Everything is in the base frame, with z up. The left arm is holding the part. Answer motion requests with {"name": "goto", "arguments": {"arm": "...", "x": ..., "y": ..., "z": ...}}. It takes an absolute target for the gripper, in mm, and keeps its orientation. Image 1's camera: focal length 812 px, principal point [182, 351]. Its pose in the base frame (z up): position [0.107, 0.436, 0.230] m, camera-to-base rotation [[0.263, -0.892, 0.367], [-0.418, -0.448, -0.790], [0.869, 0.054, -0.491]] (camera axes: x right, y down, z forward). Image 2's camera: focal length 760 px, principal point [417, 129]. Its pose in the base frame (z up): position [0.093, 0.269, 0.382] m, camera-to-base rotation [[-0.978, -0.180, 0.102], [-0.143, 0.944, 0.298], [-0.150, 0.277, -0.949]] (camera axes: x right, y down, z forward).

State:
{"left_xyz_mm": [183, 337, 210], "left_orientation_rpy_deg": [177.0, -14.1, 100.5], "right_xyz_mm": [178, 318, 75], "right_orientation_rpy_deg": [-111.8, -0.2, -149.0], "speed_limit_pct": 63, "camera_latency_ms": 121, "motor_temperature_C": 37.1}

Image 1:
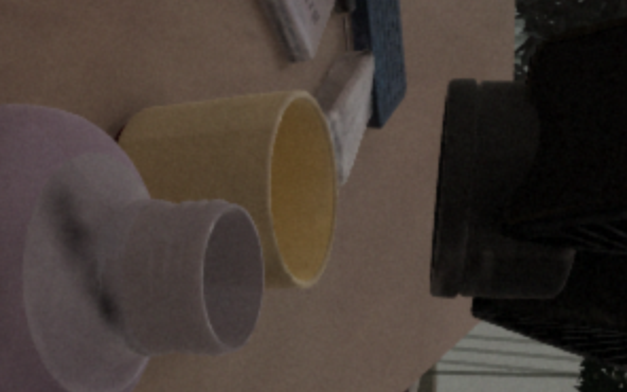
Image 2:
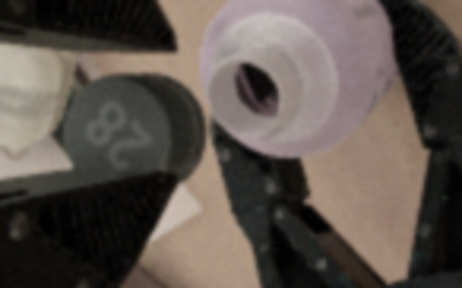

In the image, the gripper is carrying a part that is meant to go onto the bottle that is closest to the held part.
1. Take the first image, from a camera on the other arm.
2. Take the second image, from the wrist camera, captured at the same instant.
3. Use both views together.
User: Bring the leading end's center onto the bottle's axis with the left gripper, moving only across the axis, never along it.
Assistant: {"name": "goto", "arguments": {"arm": "left", "x": 170, "y": 333, "z": 210}}
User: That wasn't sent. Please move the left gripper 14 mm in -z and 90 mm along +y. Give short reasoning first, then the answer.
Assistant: Now at [183, 337, 210]
Move by [0, 90, -14]
x: 183 + 0 = 183
y: 337 + 90 = 427
z: 210 - 14 = 196
Final answer: {"name": "goto", "arguments": {"arm": "left", "x": 183, "y": 427, "z": 196}}
